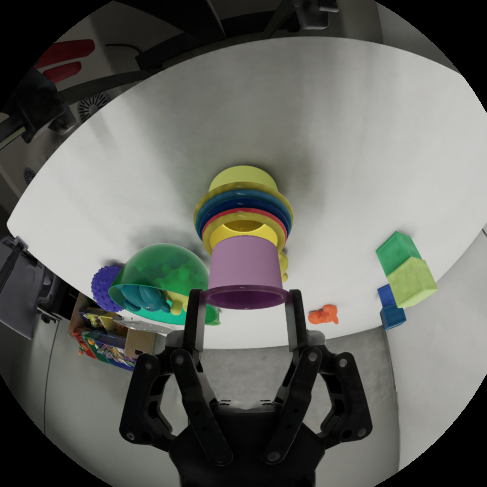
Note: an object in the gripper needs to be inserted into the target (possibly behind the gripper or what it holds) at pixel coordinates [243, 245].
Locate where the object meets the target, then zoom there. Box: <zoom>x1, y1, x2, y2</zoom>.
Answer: <zoom>180, 170, 340, 330</zoom>
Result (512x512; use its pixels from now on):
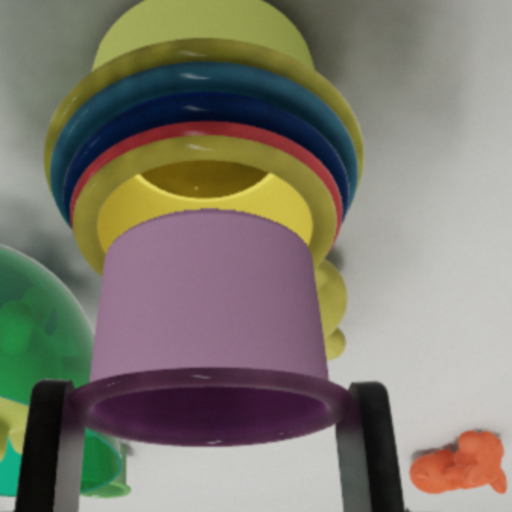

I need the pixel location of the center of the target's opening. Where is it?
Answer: x=204, y=241

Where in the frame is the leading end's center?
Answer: x=208, y=259

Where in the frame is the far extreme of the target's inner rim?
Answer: x=205, y=302

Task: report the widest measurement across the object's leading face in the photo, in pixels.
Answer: 198 px

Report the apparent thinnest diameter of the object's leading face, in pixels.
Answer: 96 px

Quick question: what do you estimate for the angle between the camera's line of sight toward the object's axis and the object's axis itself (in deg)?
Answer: 61.3 degrees

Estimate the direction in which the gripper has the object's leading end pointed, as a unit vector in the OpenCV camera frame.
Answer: [0.00, -0.86, 0.51]

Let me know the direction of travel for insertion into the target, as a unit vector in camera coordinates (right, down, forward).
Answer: [0.00, -0.78, 0.63]

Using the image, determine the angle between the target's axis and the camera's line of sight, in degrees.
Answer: 51.6 degrees

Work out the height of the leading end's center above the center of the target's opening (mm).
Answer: 8.6 mm

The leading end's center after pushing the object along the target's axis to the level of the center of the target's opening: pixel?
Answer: x=208, y=230

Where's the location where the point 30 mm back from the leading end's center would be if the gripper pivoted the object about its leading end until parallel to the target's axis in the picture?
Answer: x=209, y=375

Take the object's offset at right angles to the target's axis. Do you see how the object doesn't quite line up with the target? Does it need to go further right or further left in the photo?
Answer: It needs to go further left.

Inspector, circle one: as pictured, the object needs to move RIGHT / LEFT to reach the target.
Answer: Left

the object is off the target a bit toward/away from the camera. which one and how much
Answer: toward, 4.3 mm

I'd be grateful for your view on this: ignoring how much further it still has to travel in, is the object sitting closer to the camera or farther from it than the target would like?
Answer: closer

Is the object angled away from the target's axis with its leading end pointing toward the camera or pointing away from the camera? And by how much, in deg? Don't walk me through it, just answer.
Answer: Toward, 8.1 degrees

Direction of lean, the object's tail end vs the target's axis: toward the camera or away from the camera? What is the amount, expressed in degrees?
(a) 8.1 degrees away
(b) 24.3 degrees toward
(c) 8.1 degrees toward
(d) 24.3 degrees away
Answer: a

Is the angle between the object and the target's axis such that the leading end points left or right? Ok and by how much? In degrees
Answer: Right, 0.1 degrees
